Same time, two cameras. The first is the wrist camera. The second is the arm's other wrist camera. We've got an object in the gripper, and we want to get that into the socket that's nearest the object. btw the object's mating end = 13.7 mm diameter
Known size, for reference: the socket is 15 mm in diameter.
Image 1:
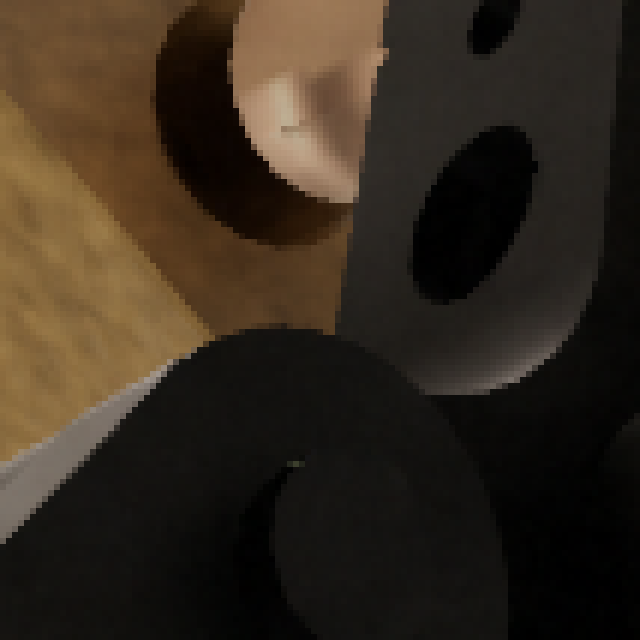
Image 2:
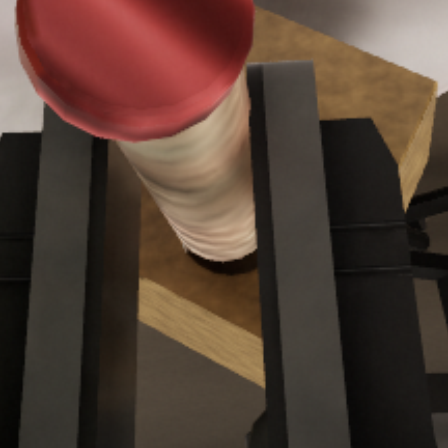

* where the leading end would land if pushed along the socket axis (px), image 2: (226, 224)

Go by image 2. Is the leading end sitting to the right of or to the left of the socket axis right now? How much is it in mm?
left, 0.7 mm
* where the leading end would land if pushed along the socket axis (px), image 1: (257, 123)

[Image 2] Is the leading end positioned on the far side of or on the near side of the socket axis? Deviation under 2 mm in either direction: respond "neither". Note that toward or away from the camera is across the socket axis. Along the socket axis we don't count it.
neither
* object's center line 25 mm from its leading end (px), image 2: (205, 168)

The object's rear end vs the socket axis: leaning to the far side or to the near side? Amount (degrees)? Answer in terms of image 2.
near side, 7.9°
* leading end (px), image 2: (222, 208)
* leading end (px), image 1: (331, 81)
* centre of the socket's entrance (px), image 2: (230, 219)
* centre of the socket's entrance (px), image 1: (268, 117)
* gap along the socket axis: 6.6 mm
